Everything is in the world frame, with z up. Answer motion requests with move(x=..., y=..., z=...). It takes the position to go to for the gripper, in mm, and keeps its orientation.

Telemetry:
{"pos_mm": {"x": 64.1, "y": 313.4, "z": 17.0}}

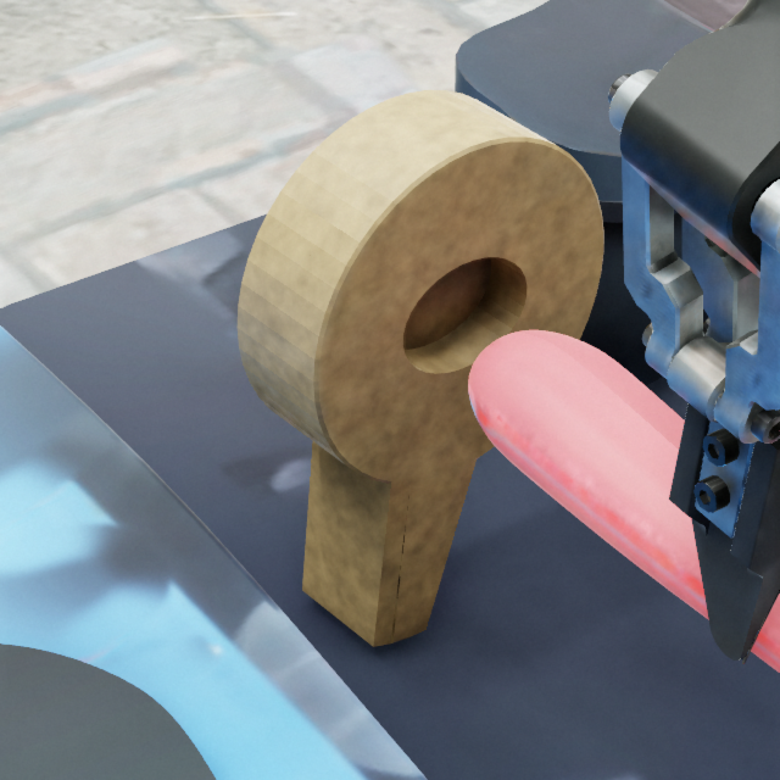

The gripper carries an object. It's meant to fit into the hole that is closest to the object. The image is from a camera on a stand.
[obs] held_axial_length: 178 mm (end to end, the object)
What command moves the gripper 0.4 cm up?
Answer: move(x=64.1, y=313.4, z=21.0)
